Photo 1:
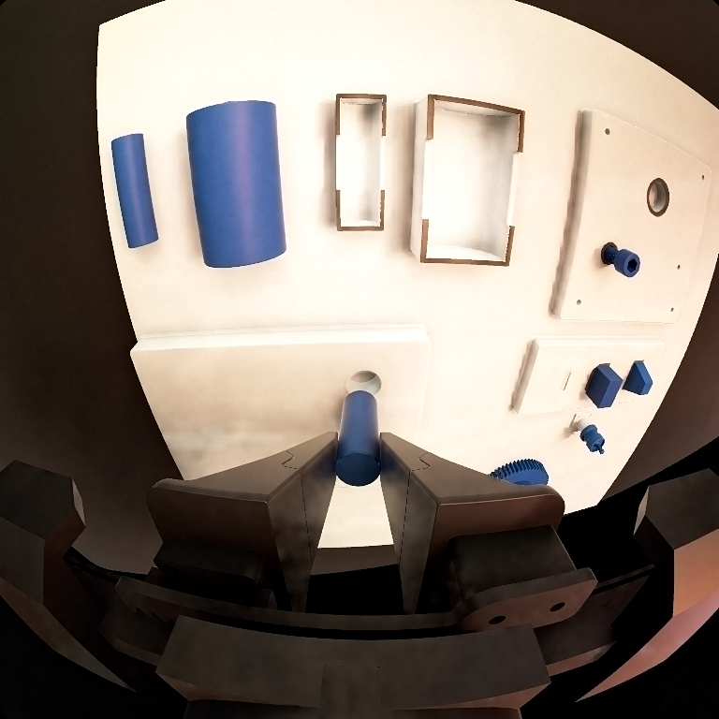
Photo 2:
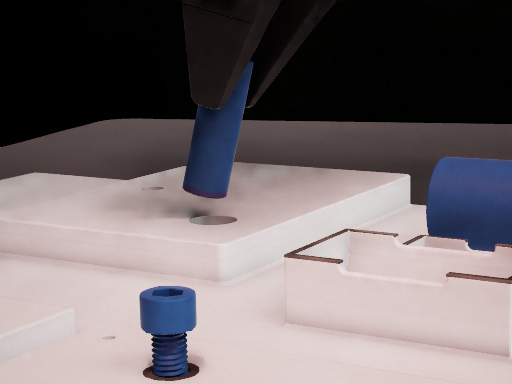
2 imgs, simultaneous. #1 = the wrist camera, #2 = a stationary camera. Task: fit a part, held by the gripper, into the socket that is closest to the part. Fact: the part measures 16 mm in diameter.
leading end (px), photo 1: (360, 405)
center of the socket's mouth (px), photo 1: (364, 385)
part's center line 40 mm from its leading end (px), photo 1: (358, 455)
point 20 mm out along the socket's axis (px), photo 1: (367, 412)
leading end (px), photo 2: (204, 192)
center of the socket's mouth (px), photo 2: (213, 219)
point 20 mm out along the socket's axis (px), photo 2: (211, 163)
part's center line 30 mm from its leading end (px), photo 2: (220, 110)
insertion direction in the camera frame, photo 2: [0.02, 0.98, 0.18]
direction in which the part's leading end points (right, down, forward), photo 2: [-0.20, 0.96, 0.21]
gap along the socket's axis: 9.1 mm
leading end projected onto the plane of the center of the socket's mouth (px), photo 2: (205, 217)
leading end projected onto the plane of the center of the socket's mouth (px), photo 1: (359, 393)

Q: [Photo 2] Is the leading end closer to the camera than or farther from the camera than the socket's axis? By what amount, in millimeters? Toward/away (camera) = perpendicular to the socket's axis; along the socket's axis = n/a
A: farther, 4.8 mm

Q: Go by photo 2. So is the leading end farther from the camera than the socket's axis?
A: yes

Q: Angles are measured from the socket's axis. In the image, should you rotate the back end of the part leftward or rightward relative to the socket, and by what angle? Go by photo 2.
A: Leftward, 13°

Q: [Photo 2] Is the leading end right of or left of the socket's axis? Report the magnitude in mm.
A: left, 2.8 mm

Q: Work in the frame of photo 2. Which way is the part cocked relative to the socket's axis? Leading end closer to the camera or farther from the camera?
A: farther
